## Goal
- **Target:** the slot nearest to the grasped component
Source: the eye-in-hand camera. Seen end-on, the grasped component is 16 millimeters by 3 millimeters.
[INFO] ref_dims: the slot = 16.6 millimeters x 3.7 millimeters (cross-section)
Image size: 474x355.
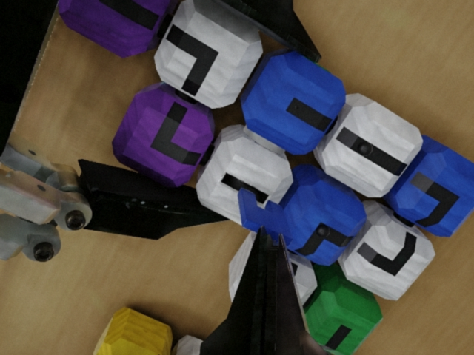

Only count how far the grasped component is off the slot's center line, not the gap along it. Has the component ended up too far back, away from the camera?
Yes

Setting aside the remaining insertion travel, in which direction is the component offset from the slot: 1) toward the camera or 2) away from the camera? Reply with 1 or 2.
2

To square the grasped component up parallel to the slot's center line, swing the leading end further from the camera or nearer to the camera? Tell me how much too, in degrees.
further, 6.2°

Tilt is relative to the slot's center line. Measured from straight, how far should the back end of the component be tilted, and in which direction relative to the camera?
6.2°, toward the camera

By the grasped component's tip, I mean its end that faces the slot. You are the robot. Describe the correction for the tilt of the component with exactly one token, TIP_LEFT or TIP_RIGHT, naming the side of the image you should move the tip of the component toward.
TIP_RIGHT

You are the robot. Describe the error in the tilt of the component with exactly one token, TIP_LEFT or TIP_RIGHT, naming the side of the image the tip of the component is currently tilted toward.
TIP_LEFT

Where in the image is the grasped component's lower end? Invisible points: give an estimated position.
(258, 196)

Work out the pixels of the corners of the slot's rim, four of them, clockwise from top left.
(226, 172), (269, 195), (263, 204), (220, 182)

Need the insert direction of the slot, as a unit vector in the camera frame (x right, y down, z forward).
[-0.03, -0.34, 0.94]

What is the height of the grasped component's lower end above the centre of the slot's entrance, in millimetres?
1.1 mm

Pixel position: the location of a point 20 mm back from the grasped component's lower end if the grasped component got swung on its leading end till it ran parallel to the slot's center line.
(264, 223)

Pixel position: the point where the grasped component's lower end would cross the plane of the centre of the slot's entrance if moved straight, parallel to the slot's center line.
(258, 195)
